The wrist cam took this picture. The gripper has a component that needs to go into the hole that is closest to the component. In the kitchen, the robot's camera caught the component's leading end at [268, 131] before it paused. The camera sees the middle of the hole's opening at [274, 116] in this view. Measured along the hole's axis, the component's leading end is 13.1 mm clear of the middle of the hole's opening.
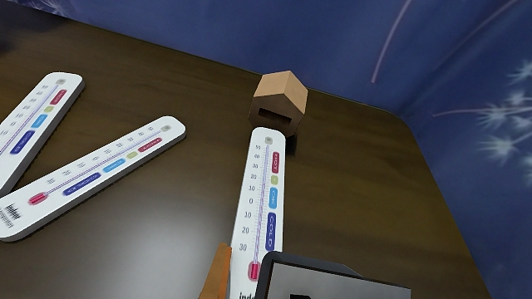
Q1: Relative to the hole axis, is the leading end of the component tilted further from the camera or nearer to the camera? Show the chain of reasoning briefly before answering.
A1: Leading end at [268, 131]
50 mm back along its center line: [264, 175]
If it were straight, that would be at [255, 174]
The difference has a component of 1.4 px nearer to the camera
At about 0.73 px/mm, that's 1.4 / 0.73 = 1.9 mm
Its rear end leans asin(1.9 / 50) = 2° that way, so its leading end points further from the camera
Final answer: Further

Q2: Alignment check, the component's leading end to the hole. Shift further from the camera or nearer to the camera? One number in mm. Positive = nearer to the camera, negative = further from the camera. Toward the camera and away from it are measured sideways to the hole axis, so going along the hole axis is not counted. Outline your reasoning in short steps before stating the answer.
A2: Leading end at [268, 131], hole at [274, 116]
Gap along the axis ≈ 13.1 mm
Pushed straight in, it lands at [271, 122]
Its miss has a component of 6.6 px further from the camera
Scale that way ≈ 0.8 px/mm
Offset = 6.6 / 0.8 = 8.2 mm
Final answer: 8.2

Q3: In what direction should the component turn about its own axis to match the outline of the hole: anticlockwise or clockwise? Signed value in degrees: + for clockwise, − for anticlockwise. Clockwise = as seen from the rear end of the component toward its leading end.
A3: 1

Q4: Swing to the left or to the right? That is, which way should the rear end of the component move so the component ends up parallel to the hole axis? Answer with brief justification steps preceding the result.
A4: Leading end at [268, 131]
50 mm back along its center line: [264, 175]
If it were straight, that would be at [255, 174]
The difference has a component of 8.2 px to the right
At about 1.29 px/mm, that's 8.2 / 1.29 = 6.4 mm
Its rear end leans asin(6.4 / 50) = 7° that way, so its leading end points to the left
Final answer: Left
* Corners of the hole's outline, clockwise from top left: [259, 107], [292, 118], [288, 125], [257, 115]
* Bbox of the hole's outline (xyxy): [257, 107, 292, 125]
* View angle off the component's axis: 42 degrees
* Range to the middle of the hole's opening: 20.3 cm
